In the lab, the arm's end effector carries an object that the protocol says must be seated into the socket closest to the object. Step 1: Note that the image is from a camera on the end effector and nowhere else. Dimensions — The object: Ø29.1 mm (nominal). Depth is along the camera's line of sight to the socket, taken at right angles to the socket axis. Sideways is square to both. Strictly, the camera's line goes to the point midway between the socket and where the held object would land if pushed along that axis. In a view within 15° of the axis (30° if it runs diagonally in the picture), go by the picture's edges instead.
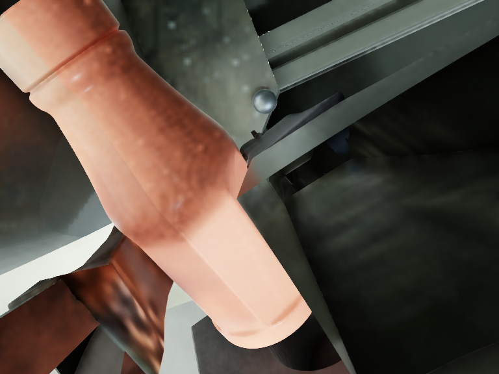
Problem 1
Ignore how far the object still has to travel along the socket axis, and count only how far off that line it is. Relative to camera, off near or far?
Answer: Far
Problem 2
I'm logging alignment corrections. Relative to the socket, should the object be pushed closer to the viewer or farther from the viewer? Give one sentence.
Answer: It should be pushed closer to the viewer.
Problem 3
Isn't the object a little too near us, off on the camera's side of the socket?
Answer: No
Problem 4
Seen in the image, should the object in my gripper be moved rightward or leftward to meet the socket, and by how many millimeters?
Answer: Rightward, 6.1 mm
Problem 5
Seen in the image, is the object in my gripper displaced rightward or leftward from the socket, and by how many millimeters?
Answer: Leftward, 6.1 mm
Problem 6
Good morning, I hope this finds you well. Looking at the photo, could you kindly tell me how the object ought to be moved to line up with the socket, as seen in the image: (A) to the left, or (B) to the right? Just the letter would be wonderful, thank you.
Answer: B
